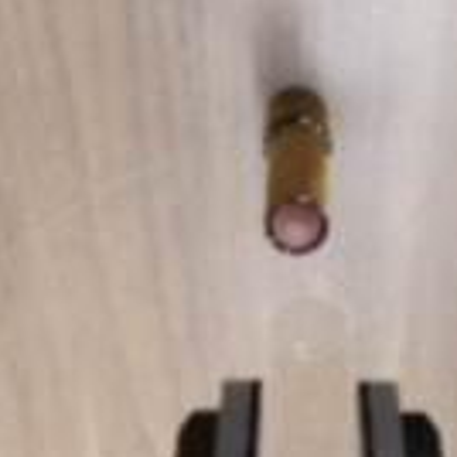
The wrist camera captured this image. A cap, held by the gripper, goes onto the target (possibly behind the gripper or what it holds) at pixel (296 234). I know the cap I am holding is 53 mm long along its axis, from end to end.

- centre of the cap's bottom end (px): (307, 314)
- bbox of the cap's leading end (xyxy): [263, 279, 352, 346]
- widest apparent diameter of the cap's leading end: 89 px
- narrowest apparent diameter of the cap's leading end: 67 px
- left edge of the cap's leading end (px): (262, 314)
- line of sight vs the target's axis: 31°
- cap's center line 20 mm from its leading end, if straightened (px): (308, 376)
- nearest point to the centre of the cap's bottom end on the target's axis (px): (295, 314)
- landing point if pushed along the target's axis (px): (306, 233)

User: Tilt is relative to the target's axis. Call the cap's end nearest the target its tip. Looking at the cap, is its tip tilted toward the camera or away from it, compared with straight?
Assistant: toward

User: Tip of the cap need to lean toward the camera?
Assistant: No

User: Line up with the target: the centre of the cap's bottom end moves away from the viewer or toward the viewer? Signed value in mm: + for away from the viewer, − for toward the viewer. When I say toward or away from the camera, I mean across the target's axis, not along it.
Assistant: +0.1

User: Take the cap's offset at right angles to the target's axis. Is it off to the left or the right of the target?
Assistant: right

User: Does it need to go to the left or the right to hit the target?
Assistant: left
